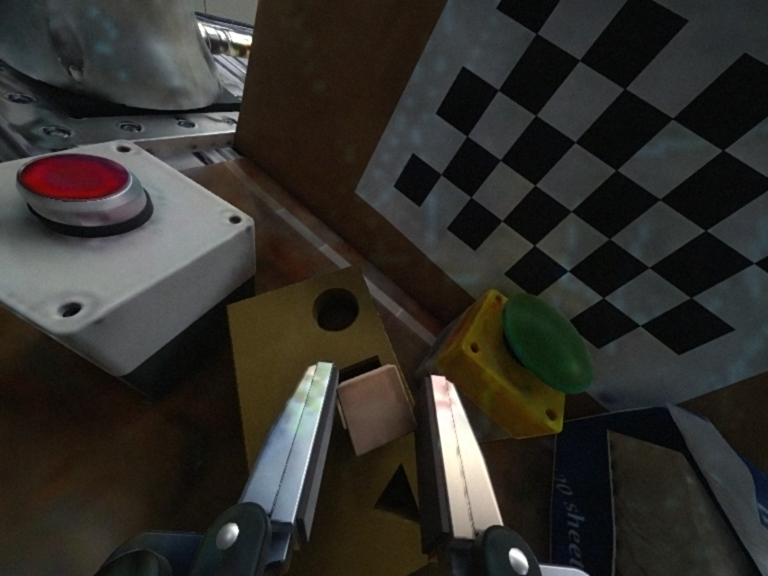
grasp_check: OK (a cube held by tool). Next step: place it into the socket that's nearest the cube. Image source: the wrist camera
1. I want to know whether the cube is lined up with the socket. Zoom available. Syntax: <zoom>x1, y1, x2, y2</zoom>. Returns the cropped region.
<zoom>270, 330, 430, 490</zoom>
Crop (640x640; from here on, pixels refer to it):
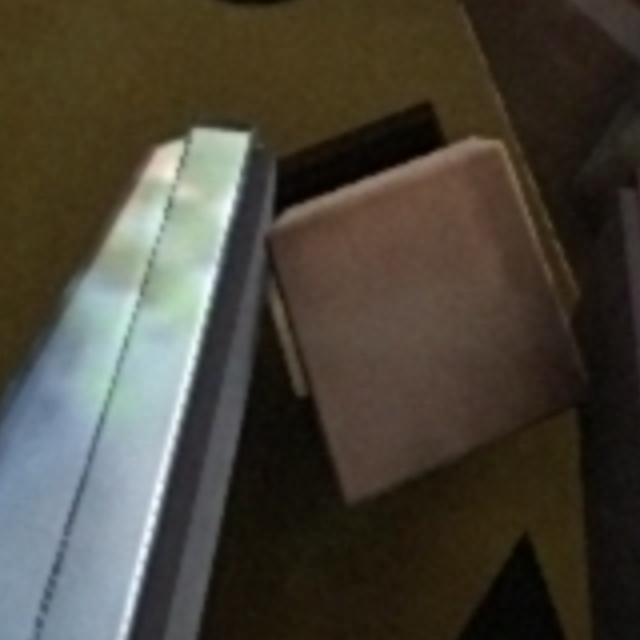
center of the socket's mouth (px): (368, 239)
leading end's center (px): (414, 276)
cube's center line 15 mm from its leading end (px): (423, 305)
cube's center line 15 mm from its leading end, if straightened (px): (412, 272)
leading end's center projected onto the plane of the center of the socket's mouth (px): (415, 278)
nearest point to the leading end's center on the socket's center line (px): (364, 236)
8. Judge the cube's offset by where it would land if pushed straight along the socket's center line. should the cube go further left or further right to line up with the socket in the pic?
further left
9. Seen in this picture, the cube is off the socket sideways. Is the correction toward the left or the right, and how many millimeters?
Toward the left, 4.8 mm
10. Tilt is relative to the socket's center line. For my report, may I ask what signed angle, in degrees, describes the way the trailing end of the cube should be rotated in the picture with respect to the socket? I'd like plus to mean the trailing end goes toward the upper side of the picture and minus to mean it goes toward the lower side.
+9°
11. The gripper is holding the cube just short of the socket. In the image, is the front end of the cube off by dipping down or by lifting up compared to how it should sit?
up
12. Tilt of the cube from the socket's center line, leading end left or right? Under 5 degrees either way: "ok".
ok
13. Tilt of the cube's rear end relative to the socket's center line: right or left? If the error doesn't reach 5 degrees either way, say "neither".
neither
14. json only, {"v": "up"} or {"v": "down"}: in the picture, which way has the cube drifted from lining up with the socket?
{"v": "down"}
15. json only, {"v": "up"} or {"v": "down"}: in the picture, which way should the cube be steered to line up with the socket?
{"v": "up"}
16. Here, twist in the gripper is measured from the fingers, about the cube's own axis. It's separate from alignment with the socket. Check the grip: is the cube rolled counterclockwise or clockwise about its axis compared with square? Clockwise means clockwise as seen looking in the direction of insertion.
counterclockwise
